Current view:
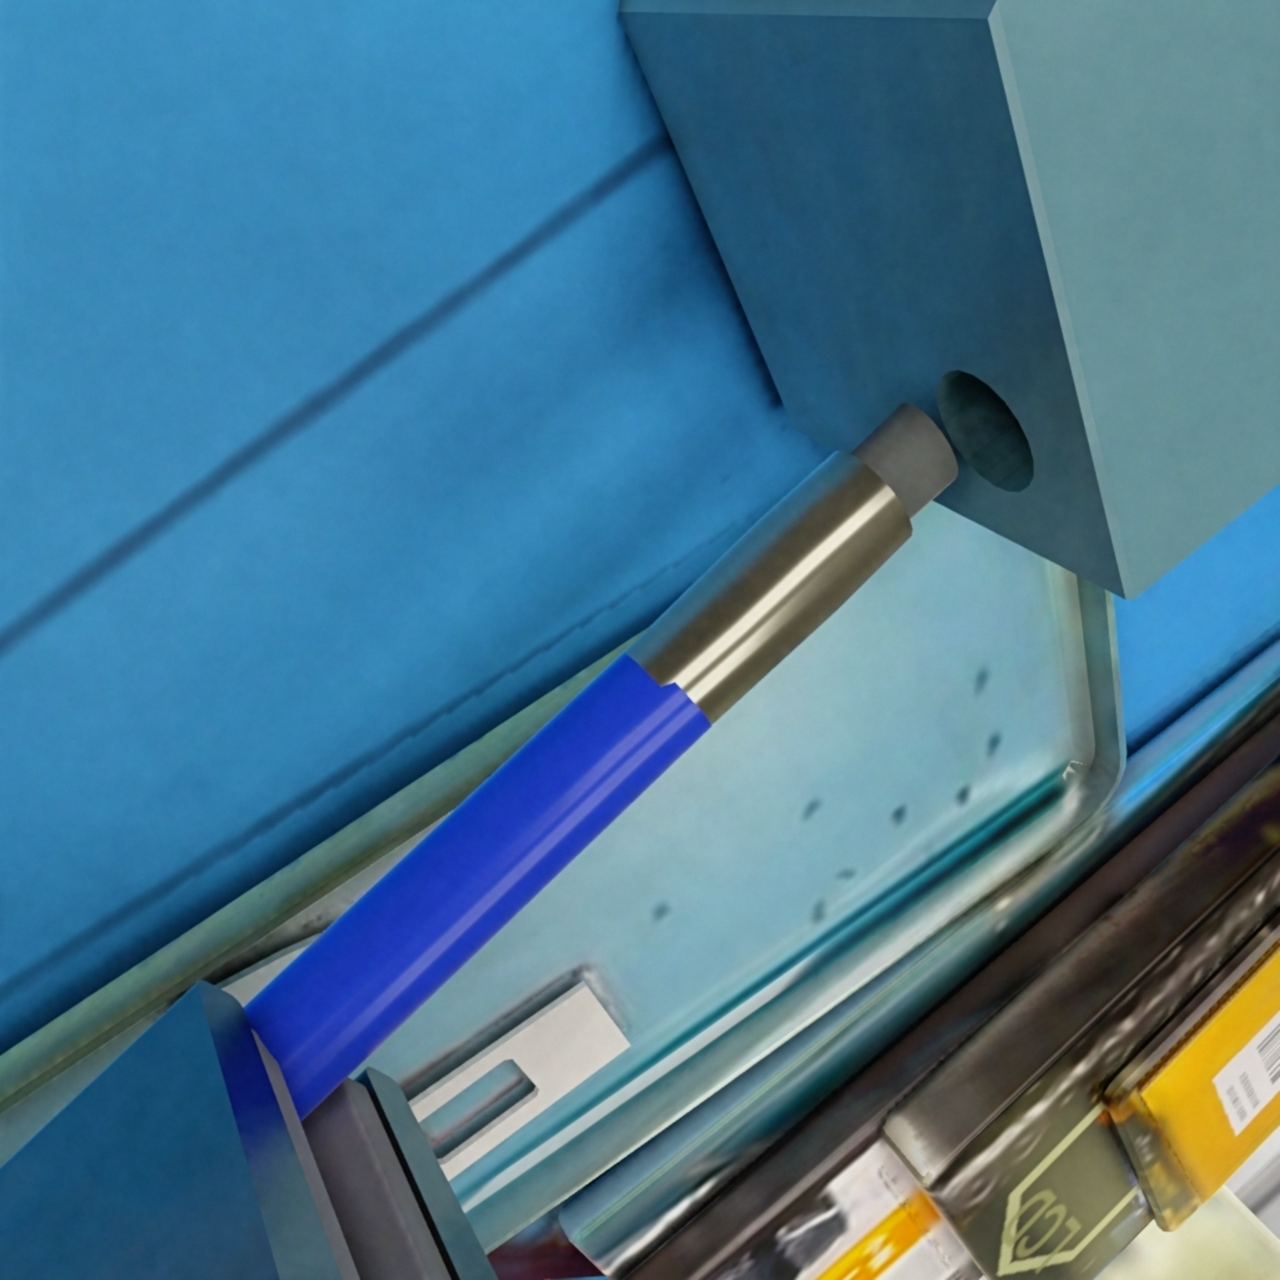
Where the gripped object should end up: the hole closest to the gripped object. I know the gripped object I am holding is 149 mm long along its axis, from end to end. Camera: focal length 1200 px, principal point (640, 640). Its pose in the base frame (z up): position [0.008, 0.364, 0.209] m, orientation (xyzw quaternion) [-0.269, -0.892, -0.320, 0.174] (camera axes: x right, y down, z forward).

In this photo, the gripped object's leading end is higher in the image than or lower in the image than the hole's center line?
Higher

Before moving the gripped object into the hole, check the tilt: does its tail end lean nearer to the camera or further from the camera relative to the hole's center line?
Further

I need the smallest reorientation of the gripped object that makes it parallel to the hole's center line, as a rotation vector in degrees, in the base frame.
[0, 2, -7]

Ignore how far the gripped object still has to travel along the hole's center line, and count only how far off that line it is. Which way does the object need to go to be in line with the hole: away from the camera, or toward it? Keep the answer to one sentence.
It needs to go toward the camera.

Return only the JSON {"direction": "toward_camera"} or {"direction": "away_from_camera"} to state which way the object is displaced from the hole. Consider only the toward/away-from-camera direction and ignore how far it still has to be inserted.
{"direction": "away_from_camera"}

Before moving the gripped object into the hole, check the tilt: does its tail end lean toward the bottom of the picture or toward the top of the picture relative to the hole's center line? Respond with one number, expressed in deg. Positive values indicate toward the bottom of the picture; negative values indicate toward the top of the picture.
+6

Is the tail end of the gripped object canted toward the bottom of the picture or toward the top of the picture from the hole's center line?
Down

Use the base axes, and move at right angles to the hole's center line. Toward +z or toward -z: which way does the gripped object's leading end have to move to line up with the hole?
+z
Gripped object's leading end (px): (927, 442)
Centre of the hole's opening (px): (983, 432)
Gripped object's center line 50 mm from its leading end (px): (444, 900)
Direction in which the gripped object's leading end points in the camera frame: [0.73, -0.68, 0.08]
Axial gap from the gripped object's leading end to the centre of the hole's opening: 1.8 mm
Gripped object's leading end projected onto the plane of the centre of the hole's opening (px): (946, 428)
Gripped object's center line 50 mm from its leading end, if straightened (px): (390, 846)
